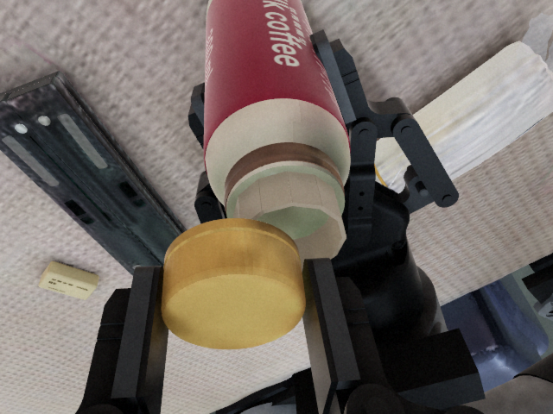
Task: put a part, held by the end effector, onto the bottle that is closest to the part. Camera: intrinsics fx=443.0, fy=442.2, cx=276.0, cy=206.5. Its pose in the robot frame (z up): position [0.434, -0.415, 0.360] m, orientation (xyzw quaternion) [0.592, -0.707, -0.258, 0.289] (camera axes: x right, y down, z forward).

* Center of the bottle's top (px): (291, 242)
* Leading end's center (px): (233, 263)
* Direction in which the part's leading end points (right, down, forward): [-0.09, -0.71, 0.70]
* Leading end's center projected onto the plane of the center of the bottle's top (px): (232, 252)
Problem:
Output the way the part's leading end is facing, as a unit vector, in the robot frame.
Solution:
[0.00, -0.01, -1.00]
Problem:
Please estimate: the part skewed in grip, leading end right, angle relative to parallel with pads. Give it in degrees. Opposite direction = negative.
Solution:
0
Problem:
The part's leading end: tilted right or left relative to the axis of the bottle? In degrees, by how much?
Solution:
0 degrees
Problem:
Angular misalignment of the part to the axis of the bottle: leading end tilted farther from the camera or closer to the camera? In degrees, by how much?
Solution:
0 degrees
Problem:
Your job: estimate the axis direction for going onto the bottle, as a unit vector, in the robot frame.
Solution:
[0.00, 0.00, -1.00]
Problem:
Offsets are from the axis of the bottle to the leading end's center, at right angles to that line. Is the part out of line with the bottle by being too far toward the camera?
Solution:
No
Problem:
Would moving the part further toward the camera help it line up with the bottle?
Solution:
Yes
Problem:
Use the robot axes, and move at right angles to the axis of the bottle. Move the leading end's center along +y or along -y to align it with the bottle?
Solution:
-y
